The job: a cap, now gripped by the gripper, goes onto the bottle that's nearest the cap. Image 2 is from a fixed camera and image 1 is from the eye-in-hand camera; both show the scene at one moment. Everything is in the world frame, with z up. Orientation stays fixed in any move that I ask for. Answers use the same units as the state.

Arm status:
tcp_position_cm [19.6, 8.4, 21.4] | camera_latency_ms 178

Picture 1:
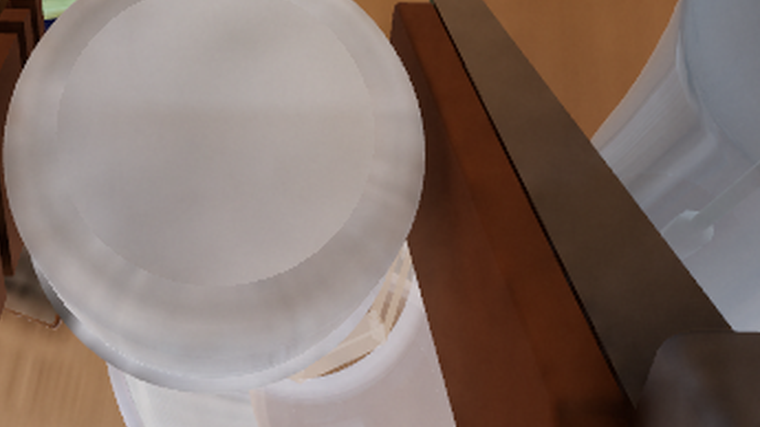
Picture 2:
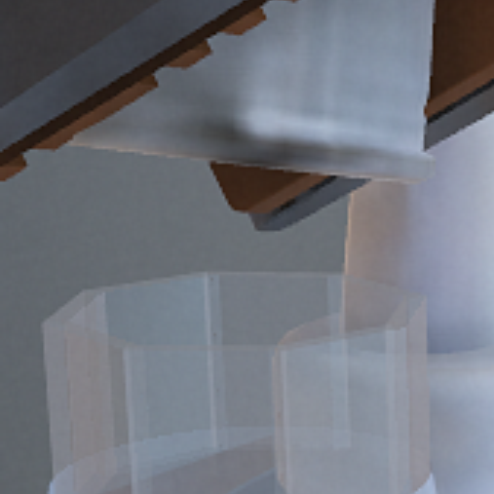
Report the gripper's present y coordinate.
8.4

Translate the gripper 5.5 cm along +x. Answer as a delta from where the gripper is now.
[5.5, 0.0, 0.0]

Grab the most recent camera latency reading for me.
178 ms
